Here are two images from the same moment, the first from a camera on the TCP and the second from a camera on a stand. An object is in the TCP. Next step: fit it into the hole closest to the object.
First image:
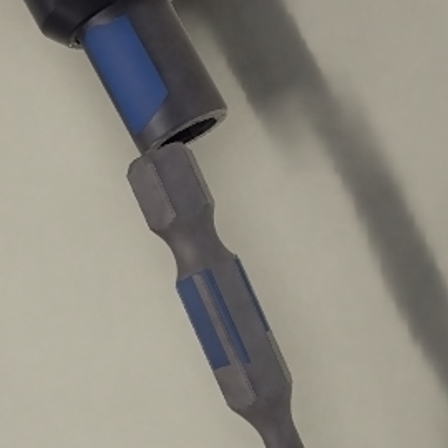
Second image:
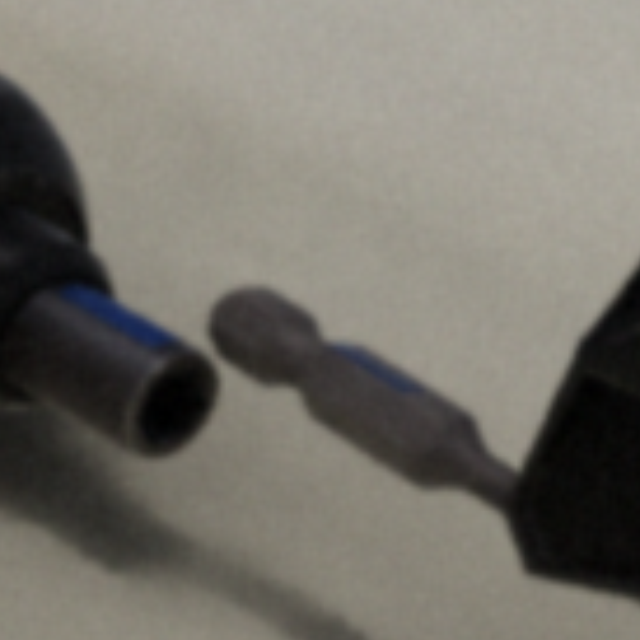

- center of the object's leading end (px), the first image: (154, 152)
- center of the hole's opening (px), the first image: (187, 135)
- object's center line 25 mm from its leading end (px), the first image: (259, 389)
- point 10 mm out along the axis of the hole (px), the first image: (233, 219)
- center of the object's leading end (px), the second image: (234, 316)
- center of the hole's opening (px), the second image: (174, 407)
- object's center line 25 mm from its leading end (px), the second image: (441, 448)
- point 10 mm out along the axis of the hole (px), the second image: (261, 458)
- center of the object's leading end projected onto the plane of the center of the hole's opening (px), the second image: (220, 308)
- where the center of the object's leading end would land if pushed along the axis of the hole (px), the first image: (146, 138)

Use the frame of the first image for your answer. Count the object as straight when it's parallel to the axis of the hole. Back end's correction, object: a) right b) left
a

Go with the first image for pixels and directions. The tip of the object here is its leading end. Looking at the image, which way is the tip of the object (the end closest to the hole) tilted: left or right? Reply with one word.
right

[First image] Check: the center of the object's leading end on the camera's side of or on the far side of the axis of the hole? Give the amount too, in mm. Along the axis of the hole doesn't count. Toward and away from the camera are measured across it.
camera's side, 8.5 mm

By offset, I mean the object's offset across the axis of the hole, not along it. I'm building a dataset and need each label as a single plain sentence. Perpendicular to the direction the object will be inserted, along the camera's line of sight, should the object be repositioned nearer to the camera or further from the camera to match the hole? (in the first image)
It should be repositioned further from the camera.

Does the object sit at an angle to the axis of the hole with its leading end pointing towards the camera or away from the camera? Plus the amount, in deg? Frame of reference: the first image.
towards, 4°

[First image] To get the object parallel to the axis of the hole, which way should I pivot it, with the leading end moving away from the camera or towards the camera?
away

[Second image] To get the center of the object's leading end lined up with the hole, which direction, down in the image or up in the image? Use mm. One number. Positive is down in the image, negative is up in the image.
9.1

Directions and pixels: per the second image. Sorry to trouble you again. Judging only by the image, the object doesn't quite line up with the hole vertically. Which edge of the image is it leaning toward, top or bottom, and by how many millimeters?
Top, 9.1 mm
